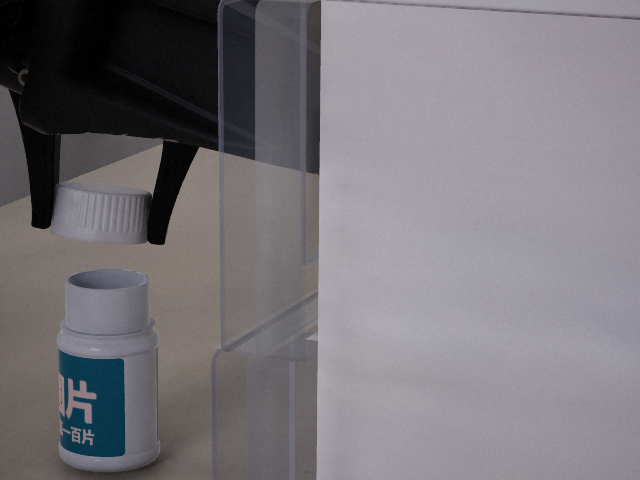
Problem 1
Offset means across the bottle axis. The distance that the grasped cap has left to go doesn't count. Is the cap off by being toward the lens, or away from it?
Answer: Away from the lens, 3 mm.

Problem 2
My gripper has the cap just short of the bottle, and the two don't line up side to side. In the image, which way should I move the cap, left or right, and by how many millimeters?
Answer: Right, 3 mm

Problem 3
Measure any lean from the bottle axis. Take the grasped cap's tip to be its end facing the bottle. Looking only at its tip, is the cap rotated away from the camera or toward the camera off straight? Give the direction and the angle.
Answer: Toward the camera, 6°

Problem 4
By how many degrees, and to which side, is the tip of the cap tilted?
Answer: 6° to the left
